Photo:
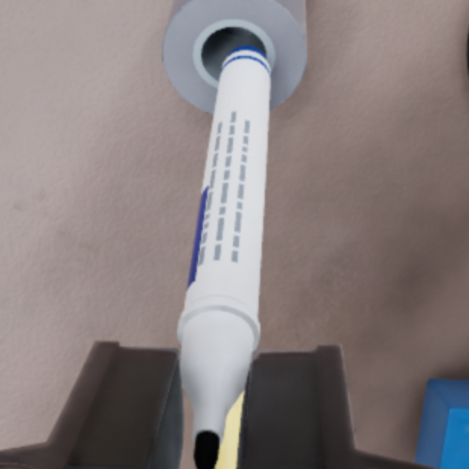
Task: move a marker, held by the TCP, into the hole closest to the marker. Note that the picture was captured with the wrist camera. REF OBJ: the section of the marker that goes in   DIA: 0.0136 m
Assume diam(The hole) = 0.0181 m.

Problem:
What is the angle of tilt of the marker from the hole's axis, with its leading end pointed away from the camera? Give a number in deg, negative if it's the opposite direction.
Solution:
0

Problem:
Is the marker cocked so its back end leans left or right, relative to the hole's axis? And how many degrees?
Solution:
0°

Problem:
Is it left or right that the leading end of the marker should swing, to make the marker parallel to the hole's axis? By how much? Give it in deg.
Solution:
0°

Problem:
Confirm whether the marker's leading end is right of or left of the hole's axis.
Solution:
right
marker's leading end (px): [246, 63]
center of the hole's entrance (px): [233, 56]
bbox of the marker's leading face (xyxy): [226, 44, 267, 81]
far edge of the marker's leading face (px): [244, 81]
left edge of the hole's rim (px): [201, 52]
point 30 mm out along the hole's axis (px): [227, 112]

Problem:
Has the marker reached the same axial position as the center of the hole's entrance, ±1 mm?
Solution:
yes
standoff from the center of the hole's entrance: 0.2 mm
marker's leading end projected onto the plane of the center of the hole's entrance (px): [246, 63]
